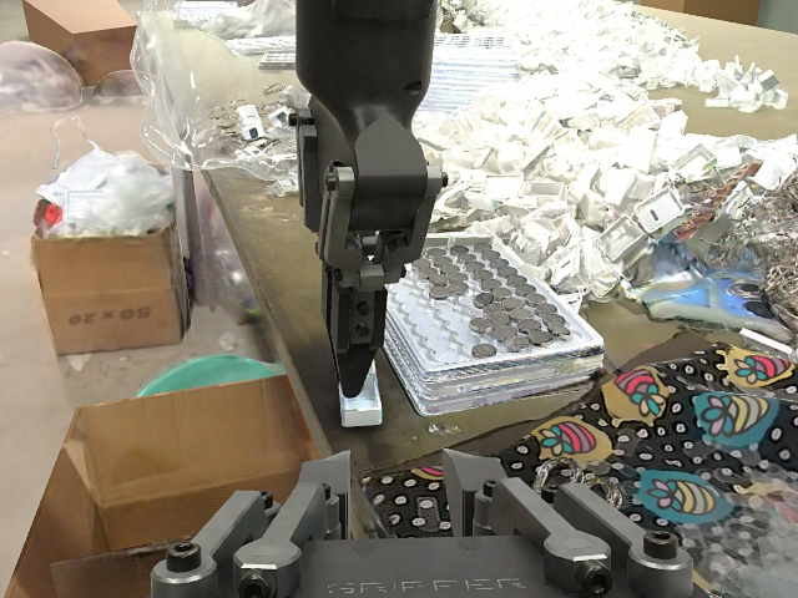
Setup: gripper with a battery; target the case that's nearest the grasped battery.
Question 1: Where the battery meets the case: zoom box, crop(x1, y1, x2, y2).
crop(280, 320, 410, 450)
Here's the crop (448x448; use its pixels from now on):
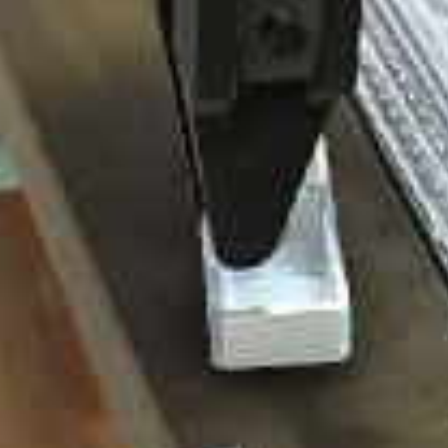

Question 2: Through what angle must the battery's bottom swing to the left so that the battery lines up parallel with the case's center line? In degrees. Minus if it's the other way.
-3.3

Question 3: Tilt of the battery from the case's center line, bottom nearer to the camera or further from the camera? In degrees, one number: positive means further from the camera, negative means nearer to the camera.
0.3

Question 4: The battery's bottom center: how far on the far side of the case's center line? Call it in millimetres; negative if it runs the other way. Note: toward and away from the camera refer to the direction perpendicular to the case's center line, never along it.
-1.0
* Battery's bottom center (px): (244,238)
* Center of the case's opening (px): (273,250)
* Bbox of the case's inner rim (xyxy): [210, 194, 340, 310]
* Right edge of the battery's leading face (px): (288,239)
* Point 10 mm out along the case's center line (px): (272,188)
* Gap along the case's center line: 2.7 mm
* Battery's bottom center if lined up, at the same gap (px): (273,233)
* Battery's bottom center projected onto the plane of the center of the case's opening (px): (245,255)
